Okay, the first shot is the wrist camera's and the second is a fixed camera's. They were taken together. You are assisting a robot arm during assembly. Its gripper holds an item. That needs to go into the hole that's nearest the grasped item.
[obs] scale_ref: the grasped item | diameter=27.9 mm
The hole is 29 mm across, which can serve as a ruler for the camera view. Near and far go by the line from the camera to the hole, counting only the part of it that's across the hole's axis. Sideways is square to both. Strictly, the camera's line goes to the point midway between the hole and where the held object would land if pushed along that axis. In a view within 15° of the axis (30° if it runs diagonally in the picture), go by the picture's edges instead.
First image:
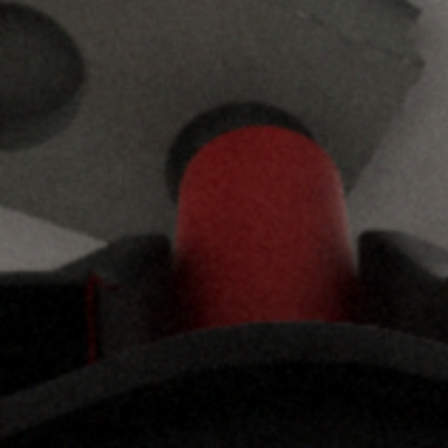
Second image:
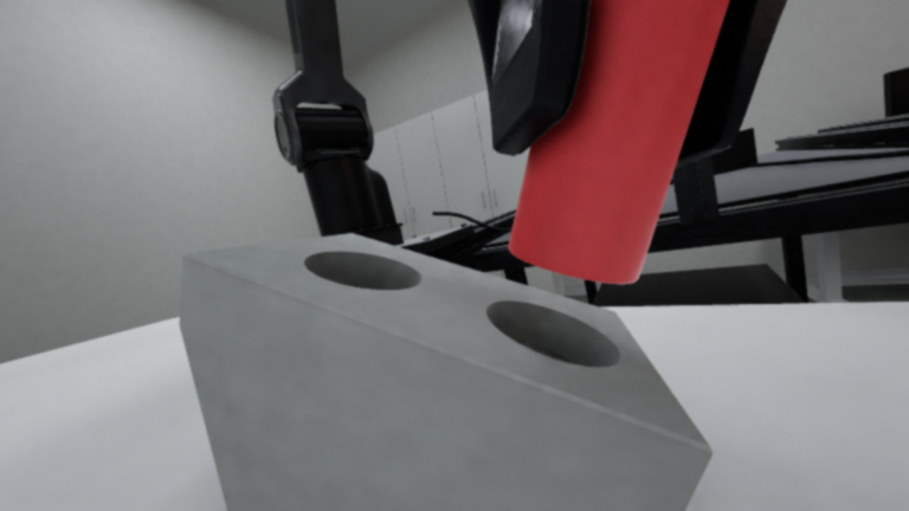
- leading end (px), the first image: (261, 194)
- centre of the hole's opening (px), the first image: (243, 171)
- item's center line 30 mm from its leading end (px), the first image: (265, 312)
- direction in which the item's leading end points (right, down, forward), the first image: [-0.03, -0.42, 0.91]
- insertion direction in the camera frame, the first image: [-0.10, -0.41, 0.91]
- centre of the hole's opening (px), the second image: (549, 328)
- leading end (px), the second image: (568, 262)
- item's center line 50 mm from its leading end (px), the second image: (636, 10)
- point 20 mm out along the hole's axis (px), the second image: (577, 241)
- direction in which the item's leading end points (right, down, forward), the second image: [-0.17, 0.96, 0.24]
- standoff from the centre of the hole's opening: 14 mm
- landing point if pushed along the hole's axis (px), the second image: (549, 320)
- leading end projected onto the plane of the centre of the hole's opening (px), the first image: (254, 151)

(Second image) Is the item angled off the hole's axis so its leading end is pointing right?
yes

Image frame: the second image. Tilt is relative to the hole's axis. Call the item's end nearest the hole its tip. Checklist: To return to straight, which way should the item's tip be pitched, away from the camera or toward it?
The tip should be pitched 2.8° toward the camera.

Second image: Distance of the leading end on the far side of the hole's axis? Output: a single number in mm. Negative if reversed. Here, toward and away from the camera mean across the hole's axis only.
5

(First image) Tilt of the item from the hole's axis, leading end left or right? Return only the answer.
right

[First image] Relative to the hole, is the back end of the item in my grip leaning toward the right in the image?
No

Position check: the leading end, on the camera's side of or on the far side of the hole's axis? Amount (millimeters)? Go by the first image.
camera's side, 4 mm

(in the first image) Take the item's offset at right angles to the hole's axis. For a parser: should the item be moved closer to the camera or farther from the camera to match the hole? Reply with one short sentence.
It should be moved farther from the camera.
